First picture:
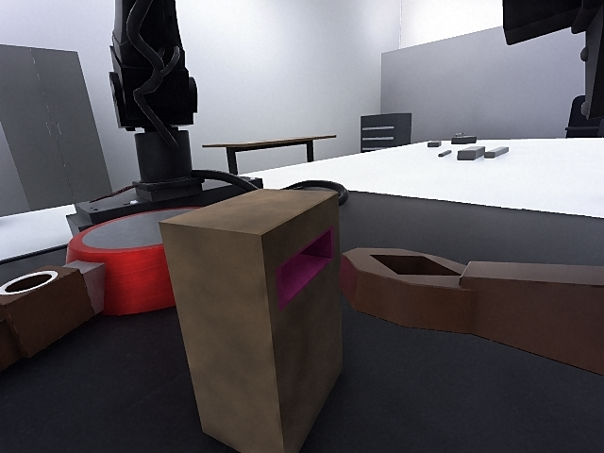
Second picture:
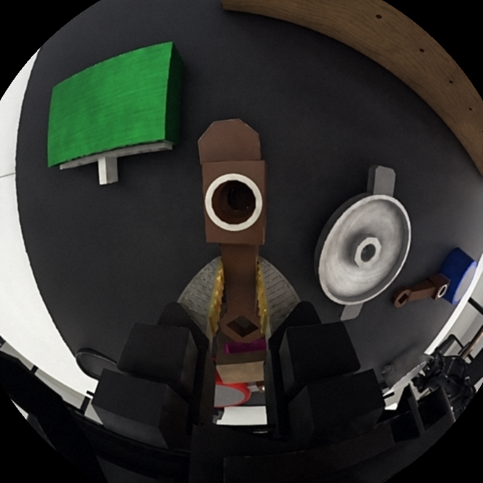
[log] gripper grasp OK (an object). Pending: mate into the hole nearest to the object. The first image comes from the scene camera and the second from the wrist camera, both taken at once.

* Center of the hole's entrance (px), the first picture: (310, 262)
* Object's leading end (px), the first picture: (347, 266)
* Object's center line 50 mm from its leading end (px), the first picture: (567, 323)
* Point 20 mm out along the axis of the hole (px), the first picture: (374, 272)
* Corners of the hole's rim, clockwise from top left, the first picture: (281, 267), (330, 229), (331, 258), (284, 304)
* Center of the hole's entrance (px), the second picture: (246, 346)
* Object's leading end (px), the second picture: (243, 338)
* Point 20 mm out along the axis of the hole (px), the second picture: (243, 331)
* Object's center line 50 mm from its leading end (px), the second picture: (243, 285)
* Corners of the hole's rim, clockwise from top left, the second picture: (226, 343), (265, 338), (267, 349), (226, 353)
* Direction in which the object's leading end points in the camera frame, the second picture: [0.01, 0.94, 0.34]
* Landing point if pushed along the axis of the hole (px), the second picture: (245, 346)
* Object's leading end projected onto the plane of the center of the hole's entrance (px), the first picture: (311, 260)
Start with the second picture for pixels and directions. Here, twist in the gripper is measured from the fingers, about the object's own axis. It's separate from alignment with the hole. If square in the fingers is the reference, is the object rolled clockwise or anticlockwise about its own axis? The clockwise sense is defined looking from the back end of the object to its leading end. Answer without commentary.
Clockwise
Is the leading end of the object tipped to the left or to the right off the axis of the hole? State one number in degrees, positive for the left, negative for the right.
7.1
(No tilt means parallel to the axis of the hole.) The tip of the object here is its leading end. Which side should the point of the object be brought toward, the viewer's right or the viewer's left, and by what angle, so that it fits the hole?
The viewer's right, 7.1°
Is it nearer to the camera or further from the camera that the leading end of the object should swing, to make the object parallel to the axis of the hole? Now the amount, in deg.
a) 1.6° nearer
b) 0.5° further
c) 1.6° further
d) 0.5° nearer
c
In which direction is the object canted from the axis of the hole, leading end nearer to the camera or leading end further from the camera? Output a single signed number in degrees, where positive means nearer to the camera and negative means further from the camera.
1.6
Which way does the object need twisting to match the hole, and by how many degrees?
Counterclockwise, 10.9°
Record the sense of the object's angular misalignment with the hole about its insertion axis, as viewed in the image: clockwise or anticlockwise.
clockwise
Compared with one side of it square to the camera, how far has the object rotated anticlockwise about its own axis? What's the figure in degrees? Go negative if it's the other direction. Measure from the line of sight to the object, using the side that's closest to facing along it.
-8.8
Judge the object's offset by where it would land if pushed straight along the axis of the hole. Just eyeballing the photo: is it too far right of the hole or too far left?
It's too far left.
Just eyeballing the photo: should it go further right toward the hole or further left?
It should go further right.
